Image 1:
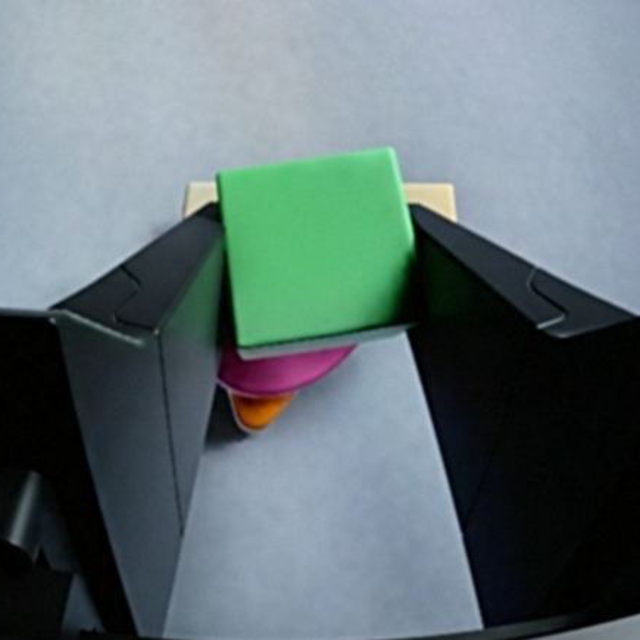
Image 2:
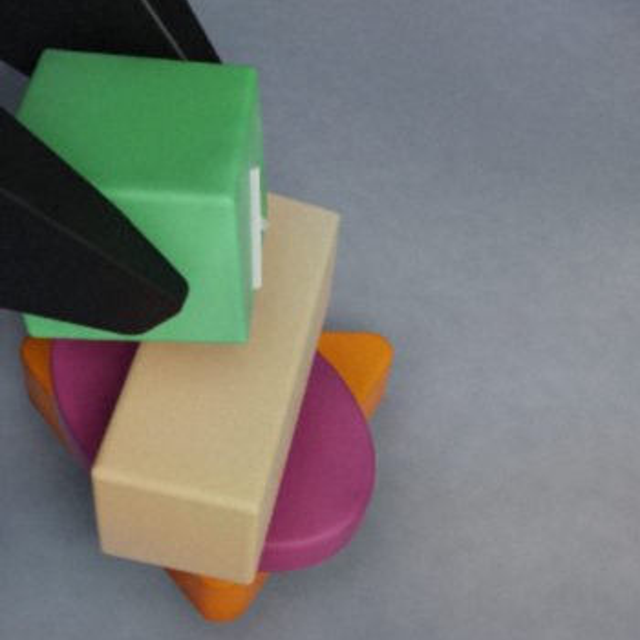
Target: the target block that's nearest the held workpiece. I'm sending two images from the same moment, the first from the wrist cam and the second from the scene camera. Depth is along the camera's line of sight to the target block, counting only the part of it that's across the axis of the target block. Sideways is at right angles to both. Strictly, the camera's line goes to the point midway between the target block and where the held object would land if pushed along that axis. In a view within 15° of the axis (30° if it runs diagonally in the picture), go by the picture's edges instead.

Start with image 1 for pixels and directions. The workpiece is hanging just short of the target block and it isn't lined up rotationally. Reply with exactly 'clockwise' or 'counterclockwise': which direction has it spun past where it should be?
counterclockwise

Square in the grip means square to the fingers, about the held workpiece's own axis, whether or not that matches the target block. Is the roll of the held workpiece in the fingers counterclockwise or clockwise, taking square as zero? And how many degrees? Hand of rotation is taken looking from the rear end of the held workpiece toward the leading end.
counterclockwise, 8°

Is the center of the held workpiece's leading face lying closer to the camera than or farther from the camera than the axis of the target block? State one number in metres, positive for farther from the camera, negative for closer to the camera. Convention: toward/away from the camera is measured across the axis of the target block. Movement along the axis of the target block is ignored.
-0.012

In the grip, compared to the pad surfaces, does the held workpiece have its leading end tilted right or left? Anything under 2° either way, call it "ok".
ok

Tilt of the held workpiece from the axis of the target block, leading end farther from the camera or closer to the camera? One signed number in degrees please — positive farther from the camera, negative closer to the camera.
8
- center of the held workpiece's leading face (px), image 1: (308, 277)
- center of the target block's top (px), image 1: (322, 230)
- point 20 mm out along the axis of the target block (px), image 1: (337, 186)
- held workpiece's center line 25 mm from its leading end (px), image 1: (319, 245)
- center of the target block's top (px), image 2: (229, 322)
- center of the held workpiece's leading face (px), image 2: (157, 269)
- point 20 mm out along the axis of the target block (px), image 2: (233, 225)
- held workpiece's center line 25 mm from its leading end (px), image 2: (132, 125)
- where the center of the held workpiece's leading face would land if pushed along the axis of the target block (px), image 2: (157, 286)
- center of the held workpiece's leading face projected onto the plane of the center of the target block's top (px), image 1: (306, 283)

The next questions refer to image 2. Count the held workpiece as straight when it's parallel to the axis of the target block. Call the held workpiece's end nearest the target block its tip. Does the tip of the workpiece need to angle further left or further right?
Further left

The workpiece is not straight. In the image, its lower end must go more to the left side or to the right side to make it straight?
left
